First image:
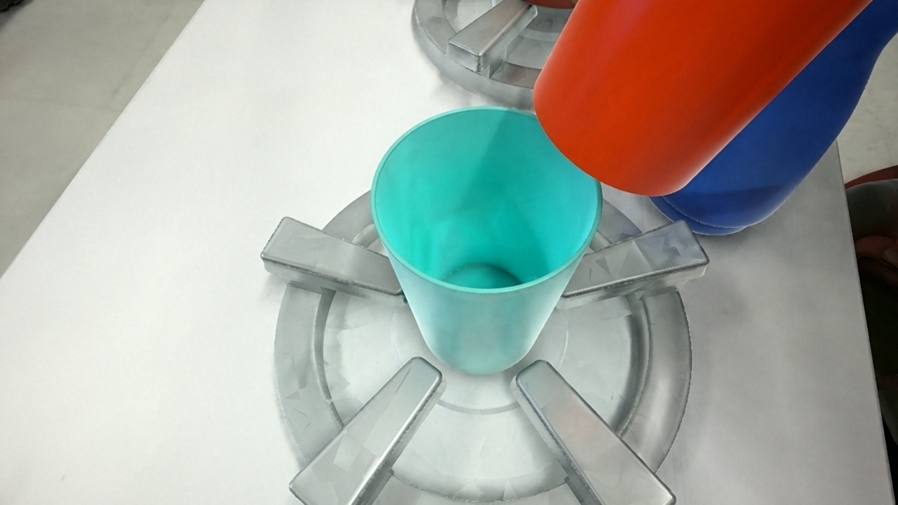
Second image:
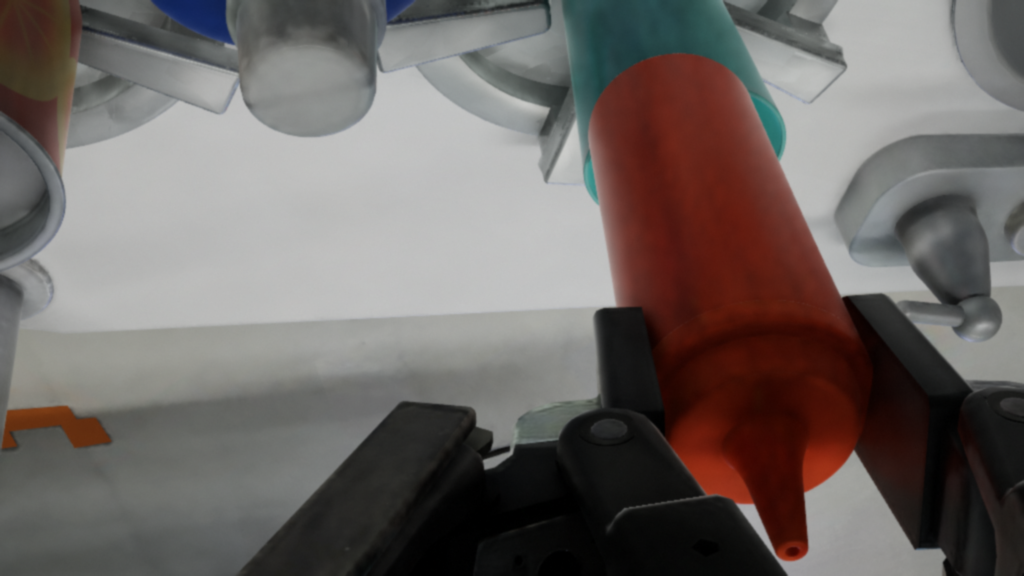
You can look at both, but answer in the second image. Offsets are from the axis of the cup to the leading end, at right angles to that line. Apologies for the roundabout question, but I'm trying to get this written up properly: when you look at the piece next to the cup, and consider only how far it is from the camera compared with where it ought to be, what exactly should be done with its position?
Move it farther from the camera

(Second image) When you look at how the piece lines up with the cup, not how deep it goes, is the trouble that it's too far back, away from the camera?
No

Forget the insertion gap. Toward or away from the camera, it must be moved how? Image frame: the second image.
Away from the camera

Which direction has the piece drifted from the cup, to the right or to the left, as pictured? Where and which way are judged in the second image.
It has drifted to the left.

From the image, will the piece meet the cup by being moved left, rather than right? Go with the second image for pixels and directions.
No

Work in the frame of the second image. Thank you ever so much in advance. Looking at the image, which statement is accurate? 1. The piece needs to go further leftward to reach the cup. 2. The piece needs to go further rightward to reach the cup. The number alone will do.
2

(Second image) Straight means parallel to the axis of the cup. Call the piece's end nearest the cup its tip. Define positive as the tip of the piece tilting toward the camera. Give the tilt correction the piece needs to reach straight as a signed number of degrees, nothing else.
19.2

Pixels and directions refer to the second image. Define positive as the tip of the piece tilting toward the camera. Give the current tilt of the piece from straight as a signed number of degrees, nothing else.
-19.2
